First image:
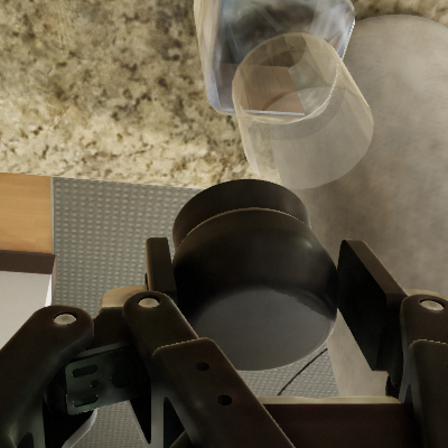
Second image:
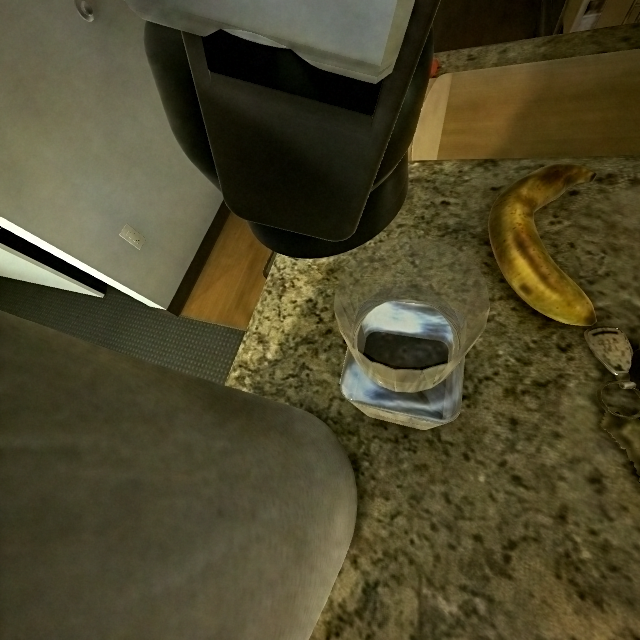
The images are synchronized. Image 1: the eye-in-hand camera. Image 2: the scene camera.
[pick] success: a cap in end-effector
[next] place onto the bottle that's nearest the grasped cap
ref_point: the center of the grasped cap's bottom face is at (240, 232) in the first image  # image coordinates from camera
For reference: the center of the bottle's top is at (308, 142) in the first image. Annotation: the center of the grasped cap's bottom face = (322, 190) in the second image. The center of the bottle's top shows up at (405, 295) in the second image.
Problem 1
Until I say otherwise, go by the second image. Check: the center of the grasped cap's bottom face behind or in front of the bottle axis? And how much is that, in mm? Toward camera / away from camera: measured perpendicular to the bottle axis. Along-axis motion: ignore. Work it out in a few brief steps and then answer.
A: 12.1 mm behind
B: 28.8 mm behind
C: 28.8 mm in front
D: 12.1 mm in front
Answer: The second image: leading end at (322, 190), bottle at (405, 295)
The first image: leading end at (240, 232), bottle at (308, 142)
Let g be the gap along the axis, d the offset away from the second image's camera, and s the offset to the right in the second image
s ≈ -18.6 mm
In the second image it looks 29.6 mm out along the axis: 0.47 g + 0.86 d + 0.21 s = 29.6
In the first image it looks 20.7 mm out along the axis: 0.62 g - 0.18 d - 0.77 s = 20.7
Solving: g = 18.6 mm, d = 28.8 mm
=> B

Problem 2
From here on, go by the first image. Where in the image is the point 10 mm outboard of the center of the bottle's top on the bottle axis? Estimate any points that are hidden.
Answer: (315, 159)

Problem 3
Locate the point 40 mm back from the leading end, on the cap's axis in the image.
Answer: (258, 325)

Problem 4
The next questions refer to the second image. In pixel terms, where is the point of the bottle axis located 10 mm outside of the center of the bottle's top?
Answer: (407, 277)

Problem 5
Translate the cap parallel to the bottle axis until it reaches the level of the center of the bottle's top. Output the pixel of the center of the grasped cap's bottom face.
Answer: (335, 233)

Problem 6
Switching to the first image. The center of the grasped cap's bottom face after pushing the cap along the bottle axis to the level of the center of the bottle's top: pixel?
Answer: (233, 197)
